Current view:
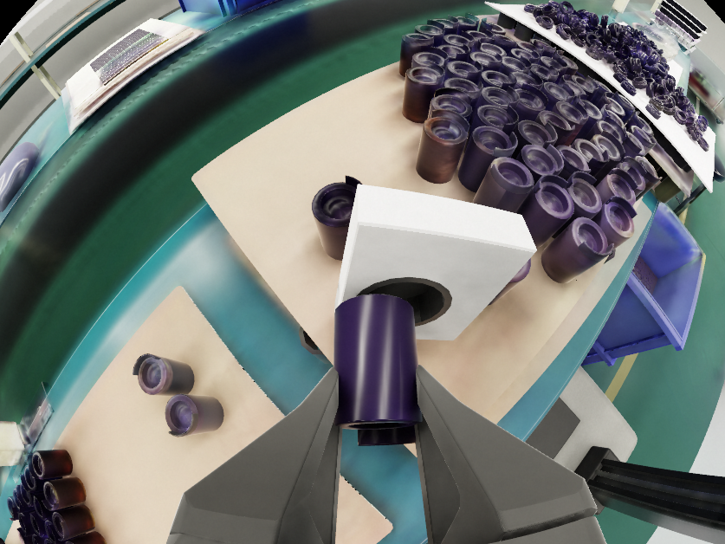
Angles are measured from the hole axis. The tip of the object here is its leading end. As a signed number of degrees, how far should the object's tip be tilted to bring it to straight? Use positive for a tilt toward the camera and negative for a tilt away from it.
-3°
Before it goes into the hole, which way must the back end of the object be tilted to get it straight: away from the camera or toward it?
The back end must be tilted 3° toward the camera.
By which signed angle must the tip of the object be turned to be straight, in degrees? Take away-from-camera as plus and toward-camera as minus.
+3°
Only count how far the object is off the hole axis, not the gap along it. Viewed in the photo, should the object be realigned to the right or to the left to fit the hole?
Right
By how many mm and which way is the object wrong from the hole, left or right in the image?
11 mm left
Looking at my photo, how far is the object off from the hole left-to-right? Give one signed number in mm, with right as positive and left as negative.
-11 mm
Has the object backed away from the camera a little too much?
No
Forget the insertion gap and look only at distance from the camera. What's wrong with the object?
Too close to the camera.
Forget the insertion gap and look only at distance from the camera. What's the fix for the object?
Move it away from the camera.
